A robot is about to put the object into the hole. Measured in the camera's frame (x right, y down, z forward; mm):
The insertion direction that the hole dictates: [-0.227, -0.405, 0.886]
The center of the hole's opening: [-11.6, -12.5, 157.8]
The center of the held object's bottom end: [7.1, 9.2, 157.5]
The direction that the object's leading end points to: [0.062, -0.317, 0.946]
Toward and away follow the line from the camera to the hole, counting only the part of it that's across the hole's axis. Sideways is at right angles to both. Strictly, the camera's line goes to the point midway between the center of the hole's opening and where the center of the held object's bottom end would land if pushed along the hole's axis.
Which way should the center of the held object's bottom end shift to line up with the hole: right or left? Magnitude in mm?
Left, 6 mm

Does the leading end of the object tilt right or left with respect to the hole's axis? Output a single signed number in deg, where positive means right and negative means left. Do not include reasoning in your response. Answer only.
12

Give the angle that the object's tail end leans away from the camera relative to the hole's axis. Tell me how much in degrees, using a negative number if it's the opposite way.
-13

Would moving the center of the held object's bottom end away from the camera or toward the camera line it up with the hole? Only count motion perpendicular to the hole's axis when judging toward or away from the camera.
Toward
